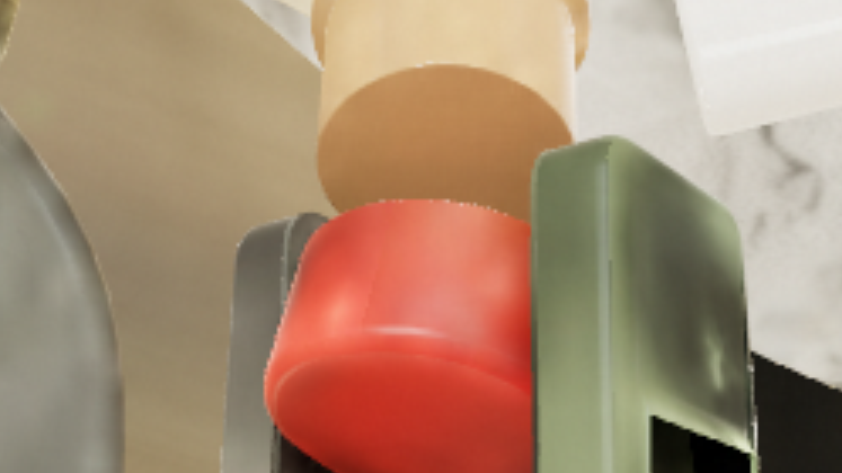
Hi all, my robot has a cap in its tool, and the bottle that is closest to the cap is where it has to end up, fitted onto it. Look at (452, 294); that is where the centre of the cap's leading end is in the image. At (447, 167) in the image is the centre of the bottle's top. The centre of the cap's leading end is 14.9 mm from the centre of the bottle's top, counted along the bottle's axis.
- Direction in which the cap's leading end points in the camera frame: [0.13, -0.81, 0.57]
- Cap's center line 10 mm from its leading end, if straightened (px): (451, 392)
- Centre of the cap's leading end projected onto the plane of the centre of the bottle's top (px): (453, 167)
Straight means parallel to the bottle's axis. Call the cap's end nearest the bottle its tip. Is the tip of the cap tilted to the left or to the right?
The tip is tilted to the right.
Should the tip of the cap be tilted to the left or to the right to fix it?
The tip should be tilted to the left.
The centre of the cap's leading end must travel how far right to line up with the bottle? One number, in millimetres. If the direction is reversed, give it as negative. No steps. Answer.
-0.5
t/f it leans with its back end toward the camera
false
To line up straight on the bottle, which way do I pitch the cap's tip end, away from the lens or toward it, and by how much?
Away from the lens, 10°
